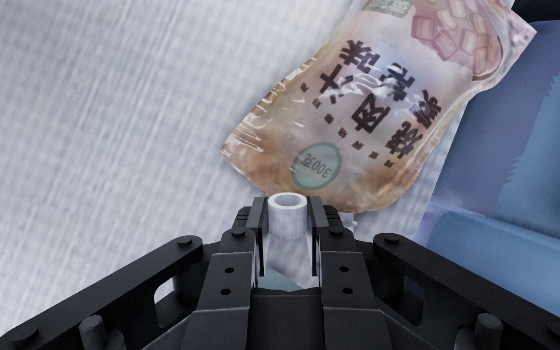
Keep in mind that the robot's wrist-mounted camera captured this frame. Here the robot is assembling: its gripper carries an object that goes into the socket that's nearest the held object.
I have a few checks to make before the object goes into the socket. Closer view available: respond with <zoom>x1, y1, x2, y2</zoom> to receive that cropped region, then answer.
<zoom>220, 180, 390, 350</zoom>
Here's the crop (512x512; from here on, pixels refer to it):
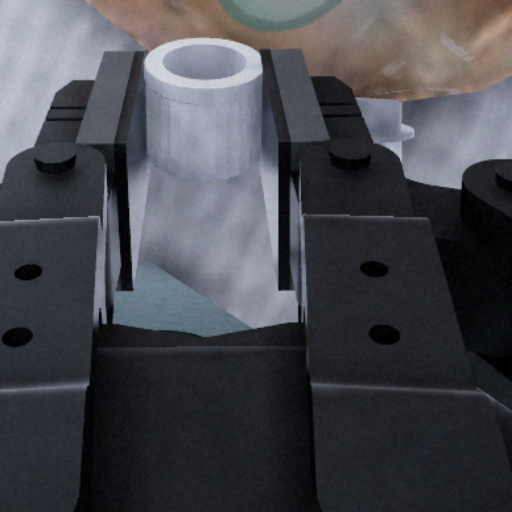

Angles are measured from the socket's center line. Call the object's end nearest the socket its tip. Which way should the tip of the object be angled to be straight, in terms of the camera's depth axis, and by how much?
Toward the camera, 20°

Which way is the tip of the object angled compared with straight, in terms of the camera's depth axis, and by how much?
Away from the camera, 20°

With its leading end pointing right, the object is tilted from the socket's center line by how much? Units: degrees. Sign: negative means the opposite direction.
0

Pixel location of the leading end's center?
[203, 152]

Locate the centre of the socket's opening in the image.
[160, 352]

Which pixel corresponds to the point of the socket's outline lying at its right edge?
[220, 352]

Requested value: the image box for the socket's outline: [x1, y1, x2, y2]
[100, 329, 220, 377]

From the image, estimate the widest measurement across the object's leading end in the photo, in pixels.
114 px

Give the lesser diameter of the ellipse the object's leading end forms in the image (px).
58 px

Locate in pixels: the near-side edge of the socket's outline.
[158, 377]

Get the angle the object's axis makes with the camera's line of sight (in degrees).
60°

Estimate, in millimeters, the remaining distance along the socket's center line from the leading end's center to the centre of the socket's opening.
33.3 mm

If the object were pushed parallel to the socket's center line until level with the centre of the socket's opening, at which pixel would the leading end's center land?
[202, 353]
